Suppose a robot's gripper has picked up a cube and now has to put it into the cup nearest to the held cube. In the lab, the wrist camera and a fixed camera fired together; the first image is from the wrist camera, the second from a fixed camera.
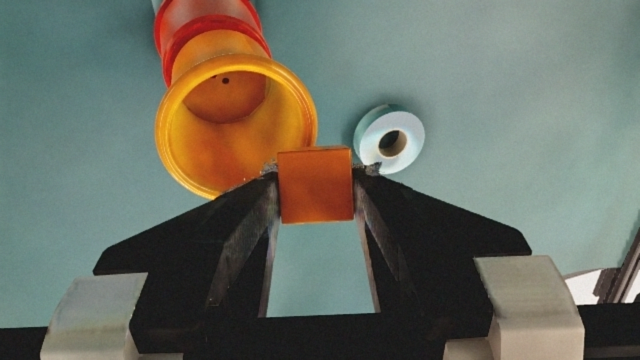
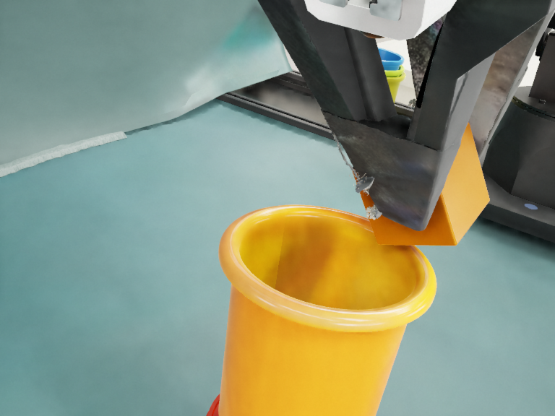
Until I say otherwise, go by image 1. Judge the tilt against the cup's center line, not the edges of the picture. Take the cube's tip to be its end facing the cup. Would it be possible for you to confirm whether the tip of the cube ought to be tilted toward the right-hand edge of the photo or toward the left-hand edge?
It ought to be tilted toward the left-hand edge.
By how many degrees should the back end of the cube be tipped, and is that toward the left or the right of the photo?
6°, toward the right.
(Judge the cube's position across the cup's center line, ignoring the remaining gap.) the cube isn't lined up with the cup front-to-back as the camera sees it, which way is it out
back, away from the camera
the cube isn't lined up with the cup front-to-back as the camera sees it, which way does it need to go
forward, toward the camera
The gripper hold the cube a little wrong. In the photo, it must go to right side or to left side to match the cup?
Left side
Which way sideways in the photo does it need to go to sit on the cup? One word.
left
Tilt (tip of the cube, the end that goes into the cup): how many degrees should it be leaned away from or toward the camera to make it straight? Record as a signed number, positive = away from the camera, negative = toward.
-29°
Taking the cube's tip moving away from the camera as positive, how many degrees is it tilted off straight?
29°
